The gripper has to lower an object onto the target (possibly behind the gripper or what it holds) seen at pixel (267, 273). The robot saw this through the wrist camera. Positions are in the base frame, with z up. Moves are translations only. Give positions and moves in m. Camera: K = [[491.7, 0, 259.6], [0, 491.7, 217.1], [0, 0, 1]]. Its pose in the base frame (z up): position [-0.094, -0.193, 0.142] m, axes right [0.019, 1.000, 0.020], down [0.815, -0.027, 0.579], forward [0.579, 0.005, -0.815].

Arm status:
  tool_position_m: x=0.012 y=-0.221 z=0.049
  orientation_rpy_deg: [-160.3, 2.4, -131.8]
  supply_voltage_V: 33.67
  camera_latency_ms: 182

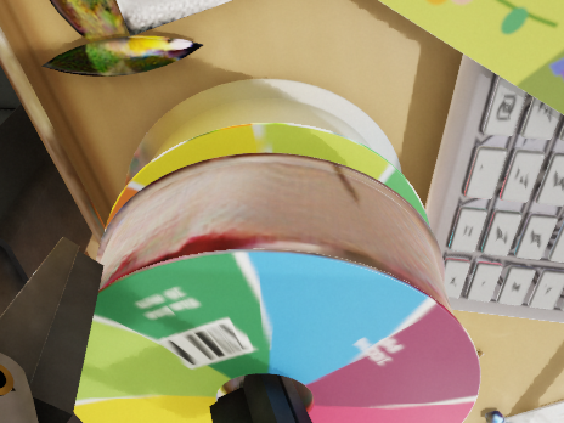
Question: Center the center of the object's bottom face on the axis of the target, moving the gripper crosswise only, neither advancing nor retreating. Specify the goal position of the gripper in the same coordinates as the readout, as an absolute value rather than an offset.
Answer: x=0.022 y=-0.221 z=0.049
